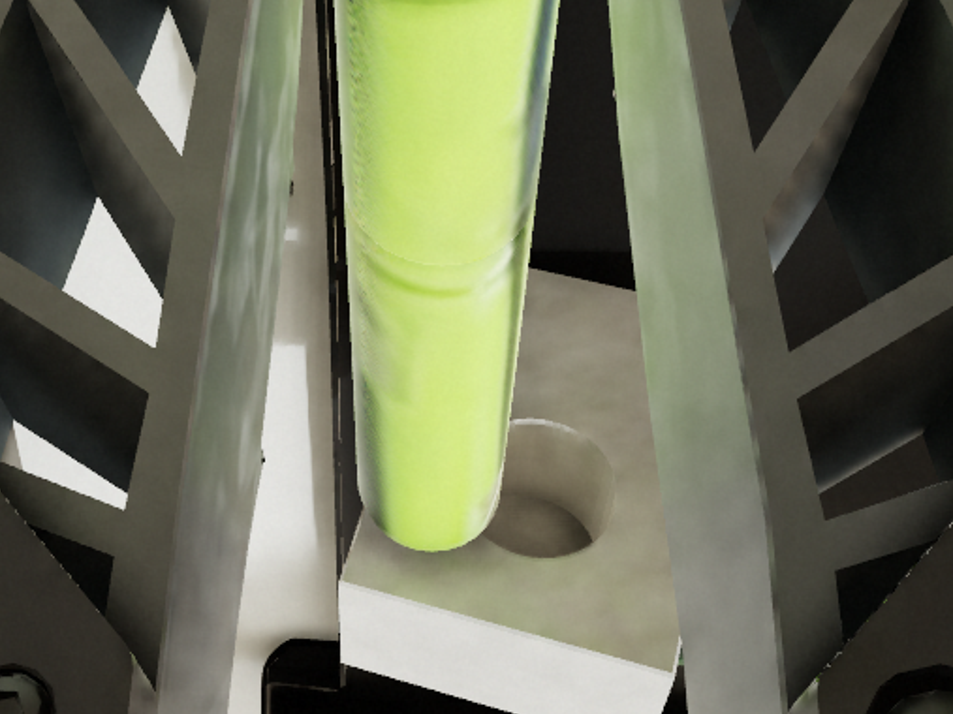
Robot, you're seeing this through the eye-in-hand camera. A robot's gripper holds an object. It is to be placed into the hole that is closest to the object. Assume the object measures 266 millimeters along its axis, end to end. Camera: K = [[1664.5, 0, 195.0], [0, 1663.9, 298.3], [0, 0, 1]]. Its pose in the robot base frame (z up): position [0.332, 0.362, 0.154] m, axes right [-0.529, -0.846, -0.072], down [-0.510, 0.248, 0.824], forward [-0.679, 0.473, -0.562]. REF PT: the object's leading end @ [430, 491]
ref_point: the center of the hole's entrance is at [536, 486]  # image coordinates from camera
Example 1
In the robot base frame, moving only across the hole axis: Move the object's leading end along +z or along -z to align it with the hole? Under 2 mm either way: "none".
-z

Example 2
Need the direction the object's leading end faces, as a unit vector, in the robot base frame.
[-0.89, 0.44, -0.05]

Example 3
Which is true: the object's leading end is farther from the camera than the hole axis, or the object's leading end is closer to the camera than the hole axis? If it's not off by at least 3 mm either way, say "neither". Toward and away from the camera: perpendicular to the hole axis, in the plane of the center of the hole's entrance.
closer

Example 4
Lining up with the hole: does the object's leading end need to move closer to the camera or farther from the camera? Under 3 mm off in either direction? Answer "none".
farther

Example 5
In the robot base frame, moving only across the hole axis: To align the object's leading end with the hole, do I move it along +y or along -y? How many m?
0.0129 m -y

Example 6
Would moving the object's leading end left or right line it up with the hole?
right

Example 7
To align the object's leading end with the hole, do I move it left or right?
right

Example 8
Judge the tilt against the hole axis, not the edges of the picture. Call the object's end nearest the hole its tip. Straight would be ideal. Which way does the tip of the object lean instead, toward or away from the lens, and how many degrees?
Away from the lens, 3°

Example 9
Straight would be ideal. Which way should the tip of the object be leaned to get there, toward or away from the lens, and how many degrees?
Toward the lens, 3°

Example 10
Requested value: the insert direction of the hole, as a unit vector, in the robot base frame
[-0.89, 0.45, 0.00]

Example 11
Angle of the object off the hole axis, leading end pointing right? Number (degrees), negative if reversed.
0

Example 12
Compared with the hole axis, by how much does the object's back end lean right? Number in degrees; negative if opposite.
0

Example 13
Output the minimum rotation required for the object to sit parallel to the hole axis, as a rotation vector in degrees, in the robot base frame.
[1, 3, -1]

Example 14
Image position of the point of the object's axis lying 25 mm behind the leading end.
[433, 403]

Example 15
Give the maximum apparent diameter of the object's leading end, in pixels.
138

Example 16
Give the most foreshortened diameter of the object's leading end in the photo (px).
123

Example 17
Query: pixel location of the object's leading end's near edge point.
[421, 553]

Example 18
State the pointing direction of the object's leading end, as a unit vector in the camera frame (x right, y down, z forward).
[0.10, 0.53, 0.84]

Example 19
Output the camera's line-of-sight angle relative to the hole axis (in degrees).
29

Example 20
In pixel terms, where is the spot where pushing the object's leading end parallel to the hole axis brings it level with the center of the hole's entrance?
[429, 502]

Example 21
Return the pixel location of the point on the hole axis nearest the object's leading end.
[538, 475]
